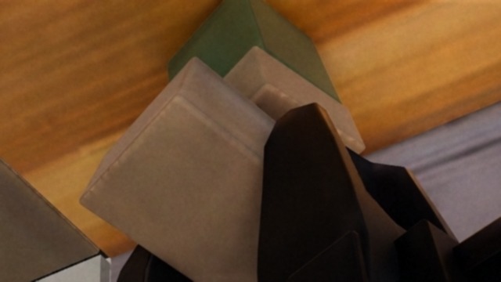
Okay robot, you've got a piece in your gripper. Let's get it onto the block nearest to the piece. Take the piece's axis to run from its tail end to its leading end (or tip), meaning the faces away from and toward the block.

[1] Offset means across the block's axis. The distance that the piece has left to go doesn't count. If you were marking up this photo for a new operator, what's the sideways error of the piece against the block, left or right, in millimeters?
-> Left, 2.2 mm
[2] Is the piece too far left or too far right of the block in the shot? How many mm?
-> Left, 2.2 mm
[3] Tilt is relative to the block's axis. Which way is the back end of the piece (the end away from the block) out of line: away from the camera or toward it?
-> Toward it
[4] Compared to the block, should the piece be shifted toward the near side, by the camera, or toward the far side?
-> Toward the far side, 2.0 mm.
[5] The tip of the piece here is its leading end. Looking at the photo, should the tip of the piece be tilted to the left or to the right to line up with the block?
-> To the left.
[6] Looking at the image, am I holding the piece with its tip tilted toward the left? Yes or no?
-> No
